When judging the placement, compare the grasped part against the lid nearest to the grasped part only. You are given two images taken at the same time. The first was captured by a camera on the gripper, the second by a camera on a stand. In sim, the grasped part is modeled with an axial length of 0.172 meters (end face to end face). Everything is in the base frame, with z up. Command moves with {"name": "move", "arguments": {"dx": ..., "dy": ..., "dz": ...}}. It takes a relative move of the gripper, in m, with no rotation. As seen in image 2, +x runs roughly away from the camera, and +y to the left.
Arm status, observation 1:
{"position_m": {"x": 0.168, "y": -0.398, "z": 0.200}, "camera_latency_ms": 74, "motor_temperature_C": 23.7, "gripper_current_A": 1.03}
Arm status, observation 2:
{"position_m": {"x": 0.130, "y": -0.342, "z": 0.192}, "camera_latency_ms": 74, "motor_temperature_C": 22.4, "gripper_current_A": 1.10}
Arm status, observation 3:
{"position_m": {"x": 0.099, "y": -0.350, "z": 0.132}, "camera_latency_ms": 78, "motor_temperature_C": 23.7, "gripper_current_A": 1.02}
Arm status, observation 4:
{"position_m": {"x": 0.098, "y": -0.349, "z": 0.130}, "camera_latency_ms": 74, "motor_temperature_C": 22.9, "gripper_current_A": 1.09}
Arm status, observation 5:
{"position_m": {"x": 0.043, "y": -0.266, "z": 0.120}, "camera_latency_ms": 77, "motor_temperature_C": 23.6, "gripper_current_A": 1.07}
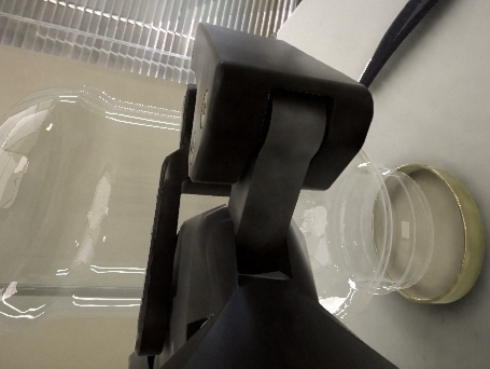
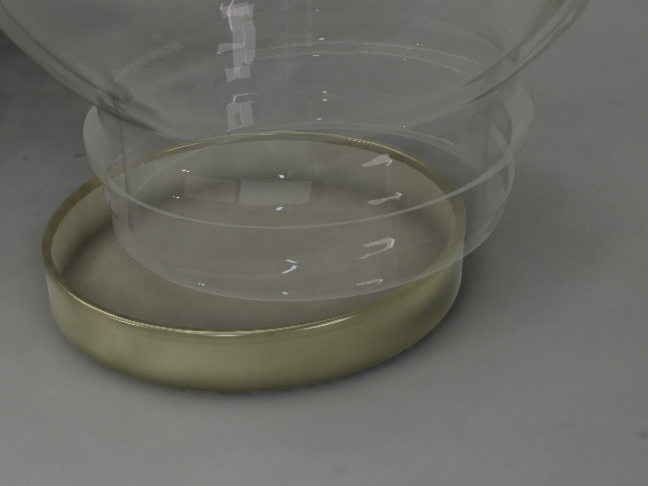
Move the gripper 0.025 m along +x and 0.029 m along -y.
{"name": "move", "arguments": {"dx": 0.025, "dy": -0.029, "dz": 0.000}}

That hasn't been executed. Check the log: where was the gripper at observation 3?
{"x": 0.099, "y": -0.350, "z": 0.132}

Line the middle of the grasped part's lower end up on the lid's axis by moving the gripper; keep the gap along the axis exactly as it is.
{"name": "move", "arguments": {"dx": 0.004, "dy": 0.009, "dz": 0.000}}
